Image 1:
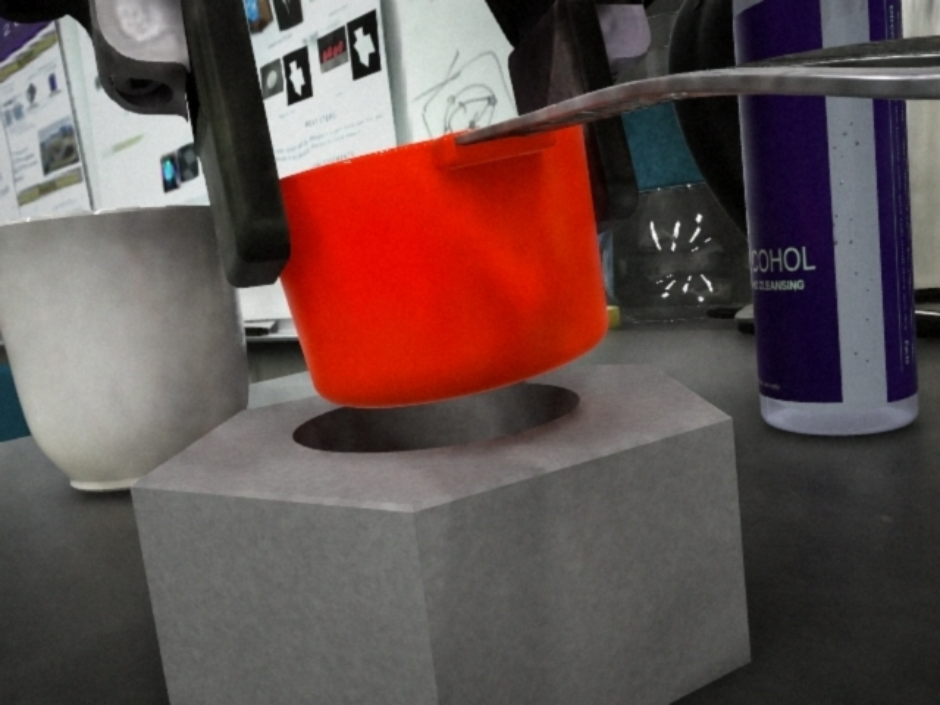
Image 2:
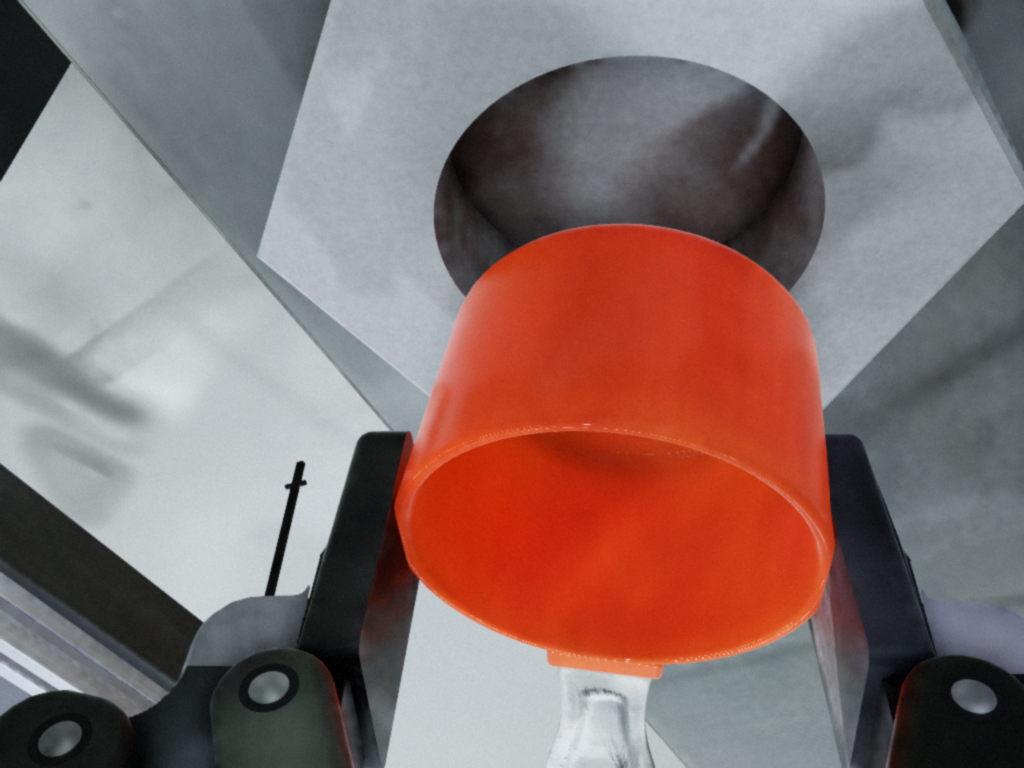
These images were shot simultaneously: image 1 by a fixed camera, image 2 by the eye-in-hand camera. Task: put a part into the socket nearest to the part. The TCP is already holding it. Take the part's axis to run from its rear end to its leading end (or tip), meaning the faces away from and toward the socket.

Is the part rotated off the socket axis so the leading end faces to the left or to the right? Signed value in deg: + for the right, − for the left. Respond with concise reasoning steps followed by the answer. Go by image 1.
Leading end at (464, 364)
30 mm back along its center line: (424, 189)
If it were straight, that would be at (442, 187)
The difference has a component of 18.1 px to the left
At about 6.05 px/mm, that's 18.1 / 6.05 = 3.0 mm
Its rear end leans asin(3.0 / 30) = 6° that way, so its leading end points to the right
Final answer: +6

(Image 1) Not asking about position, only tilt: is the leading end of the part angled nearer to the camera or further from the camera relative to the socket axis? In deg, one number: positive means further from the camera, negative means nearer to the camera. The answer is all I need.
+3

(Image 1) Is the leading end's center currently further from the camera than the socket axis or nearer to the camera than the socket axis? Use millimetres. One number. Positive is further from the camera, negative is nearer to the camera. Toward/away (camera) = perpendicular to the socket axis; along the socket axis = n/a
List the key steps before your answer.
Image 1: leading end at (464, 364), socket at (437, 412)
Image 2: leading end at (632, 350), socket at (626, 228)
Let g be the gap along the axis, d the offset away from image 1's camera, and s the offset to the right in image 1
s ≈ 5.9 mm
In image 1 it looks 7.5 mm out along the axis: 0.98 g + 0.2 d = 7.5
In image 2 it looks 17.3 mm out along the axis: 0.64 g - 0.7 d + 0.32 s = 17.3
Solving: g = 10.2 mm, d = -12.7 mm
Final answer: -12.7

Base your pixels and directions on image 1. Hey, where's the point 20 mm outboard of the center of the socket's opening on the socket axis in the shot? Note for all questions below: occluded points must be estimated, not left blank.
(423, 307)

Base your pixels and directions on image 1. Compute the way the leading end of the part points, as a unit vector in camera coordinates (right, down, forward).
[0.21, 0.96, 0.19]

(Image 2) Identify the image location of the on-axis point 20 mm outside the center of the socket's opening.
(630, 330)

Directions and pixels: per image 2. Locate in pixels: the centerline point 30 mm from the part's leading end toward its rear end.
(611, 526)

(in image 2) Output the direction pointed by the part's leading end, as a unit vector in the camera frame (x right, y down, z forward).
[0.16, -0.75, 0.64]

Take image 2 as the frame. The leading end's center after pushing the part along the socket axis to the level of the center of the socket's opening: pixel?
(630, 300)

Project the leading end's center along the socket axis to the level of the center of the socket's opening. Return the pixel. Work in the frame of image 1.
(471, 422)
